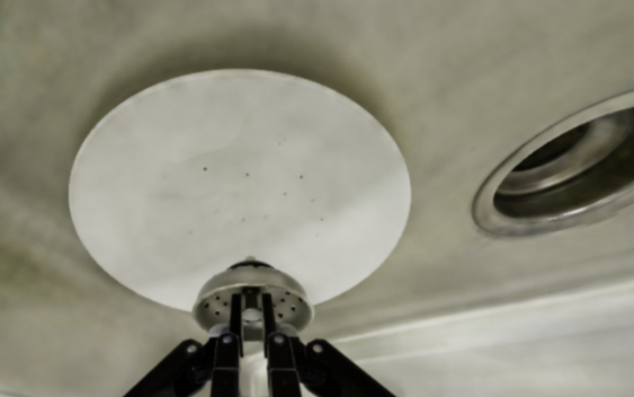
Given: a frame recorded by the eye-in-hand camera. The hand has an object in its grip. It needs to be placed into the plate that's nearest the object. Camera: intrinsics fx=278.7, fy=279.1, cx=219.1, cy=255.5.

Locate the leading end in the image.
[250, 257]

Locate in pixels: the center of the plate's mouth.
[238, 247]

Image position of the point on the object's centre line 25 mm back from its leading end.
[250, 284]

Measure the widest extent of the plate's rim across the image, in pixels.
317

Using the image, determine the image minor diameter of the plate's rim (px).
227

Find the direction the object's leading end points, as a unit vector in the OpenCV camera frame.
[0.05, -0.77, 0.64]

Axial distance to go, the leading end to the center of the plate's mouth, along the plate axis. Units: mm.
2.4 mm

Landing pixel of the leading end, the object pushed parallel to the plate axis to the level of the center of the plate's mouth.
[250, 255]

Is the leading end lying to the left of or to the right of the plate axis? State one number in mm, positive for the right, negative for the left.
9.2

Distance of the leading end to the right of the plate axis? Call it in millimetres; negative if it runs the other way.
9.2

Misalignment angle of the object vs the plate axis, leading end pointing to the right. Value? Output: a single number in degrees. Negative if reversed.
-1

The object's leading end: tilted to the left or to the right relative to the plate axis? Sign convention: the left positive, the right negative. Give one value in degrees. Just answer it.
1

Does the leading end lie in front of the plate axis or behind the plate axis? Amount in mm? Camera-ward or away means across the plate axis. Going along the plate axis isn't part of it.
10.2 mm behind
